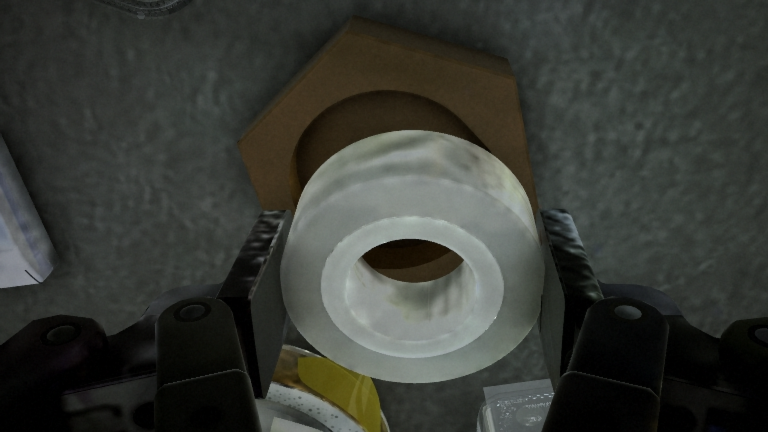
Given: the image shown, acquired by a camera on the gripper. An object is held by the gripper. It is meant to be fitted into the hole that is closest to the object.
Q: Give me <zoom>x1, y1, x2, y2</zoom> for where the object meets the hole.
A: <zoom>190, 0, 620, 430</zoom>
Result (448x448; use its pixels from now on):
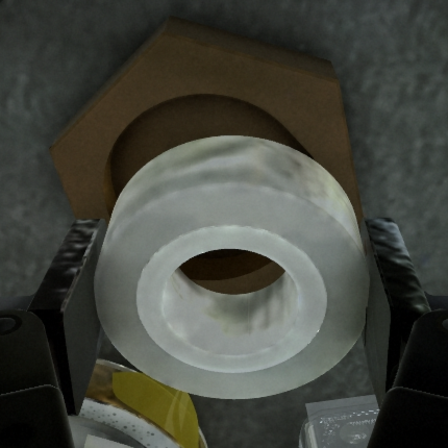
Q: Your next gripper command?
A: Tilt the object's rear end 5 degrees toward the camera, pivoting on its leading end. Shift the object 7 mm left and 4 mm away from the camera. Then push it straight in.
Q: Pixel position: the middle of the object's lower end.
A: [237, 246]
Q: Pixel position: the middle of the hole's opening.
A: [210, 193]
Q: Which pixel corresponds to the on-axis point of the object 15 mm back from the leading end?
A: [236, 289]
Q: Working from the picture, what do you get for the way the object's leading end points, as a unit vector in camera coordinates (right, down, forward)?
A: [0.05, -0.55, 0.84]
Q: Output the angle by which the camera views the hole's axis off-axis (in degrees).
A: 26 degrees
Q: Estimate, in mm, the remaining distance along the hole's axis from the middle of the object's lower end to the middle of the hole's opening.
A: 35 mm
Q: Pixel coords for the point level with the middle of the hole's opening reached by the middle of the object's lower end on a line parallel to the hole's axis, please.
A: [238, 179]
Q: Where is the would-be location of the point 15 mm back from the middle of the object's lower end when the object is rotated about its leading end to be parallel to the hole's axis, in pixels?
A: [237, 283]
